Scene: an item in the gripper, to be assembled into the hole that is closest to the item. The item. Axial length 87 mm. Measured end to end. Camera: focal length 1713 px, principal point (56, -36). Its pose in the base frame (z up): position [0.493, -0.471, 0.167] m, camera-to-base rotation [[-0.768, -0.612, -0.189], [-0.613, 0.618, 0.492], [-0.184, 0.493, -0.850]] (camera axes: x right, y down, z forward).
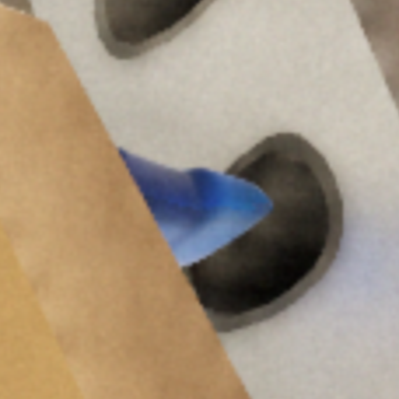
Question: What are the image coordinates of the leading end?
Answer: (231, 229)

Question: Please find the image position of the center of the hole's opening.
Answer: (254, 235)

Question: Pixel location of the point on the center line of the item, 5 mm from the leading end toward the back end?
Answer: (192, 221)

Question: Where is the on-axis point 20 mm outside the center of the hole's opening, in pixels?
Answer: (36, 191)

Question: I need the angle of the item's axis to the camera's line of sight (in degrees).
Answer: 31

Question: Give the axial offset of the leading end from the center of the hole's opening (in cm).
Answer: 0.19

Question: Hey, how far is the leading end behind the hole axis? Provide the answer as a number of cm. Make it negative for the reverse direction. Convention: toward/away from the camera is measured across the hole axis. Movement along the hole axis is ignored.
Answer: +0.05

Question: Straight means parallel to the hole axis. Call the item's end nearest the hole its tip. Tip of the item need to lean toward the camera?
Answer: Yes

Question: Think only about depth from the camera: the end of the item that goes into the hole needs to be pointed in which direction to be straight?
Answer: Toward the camera

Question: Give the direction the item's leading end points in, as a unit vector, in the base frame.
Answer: [-0.74, 0.15, -0.66]

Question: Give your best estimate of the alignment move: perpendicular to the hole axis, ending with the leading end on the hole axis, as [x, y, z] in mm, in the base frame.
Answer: [-0.2, -0.3, 0.3]

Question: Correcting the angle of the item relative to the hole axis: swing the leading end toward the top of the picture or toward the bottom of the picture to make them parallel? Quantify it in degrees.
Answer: 0°

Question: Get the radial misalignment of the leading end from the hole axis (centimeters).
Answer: 0.05
